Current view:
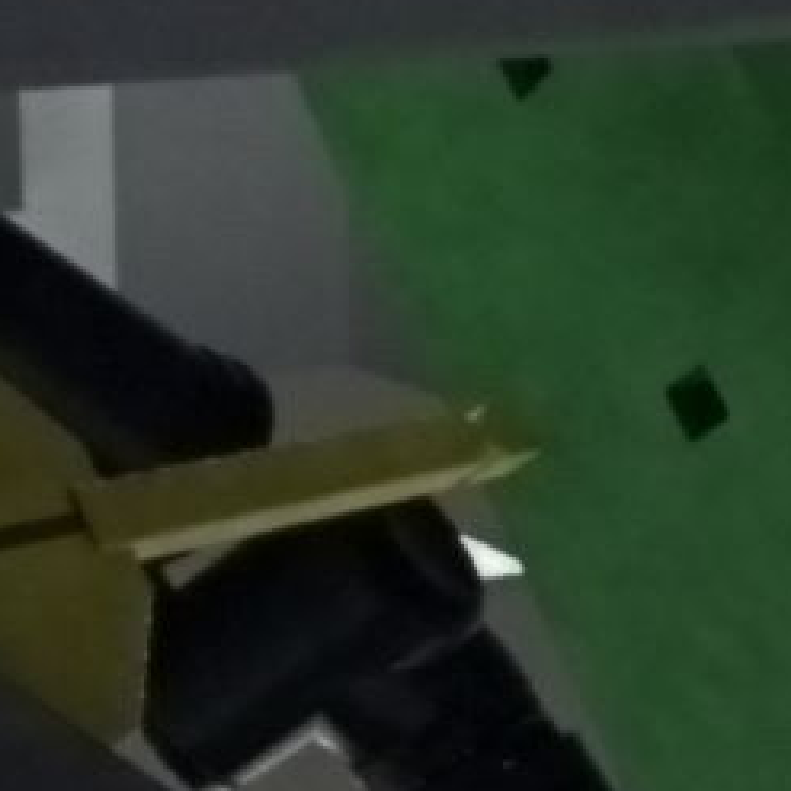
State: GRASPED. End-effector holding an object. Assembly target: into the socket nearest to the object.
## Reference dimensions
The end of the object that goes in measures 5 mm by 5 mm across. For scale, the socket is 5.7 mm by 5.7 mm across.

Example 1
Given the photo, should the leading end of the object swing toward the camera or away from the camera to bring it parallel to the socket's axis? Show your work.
Leading end at (509, 437)
50 mm back along its center line: (102, 525)
If it were straight, that would be at (8, 536)
The difference has a component of 78.3 px toward the camera
At about 6.77 px/mm, that's 78.3 / 6.77 = 11.6 mm
Its tail end leans asin(11.6 / 50) = 13° that way, so its leading end points away from the camera
Final answer: Toward
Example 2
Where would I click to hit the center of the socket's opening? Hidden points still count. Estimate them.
(696, 403)
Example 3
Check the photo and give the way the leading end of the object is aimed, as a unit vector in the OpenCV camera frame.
[0.74, -0.12, 0.67]
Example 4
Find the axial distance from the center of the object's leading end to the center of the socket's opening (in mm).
22.3
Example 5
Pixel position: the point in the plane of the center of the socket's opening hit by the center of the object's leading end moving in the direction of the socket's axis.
(694, 401)
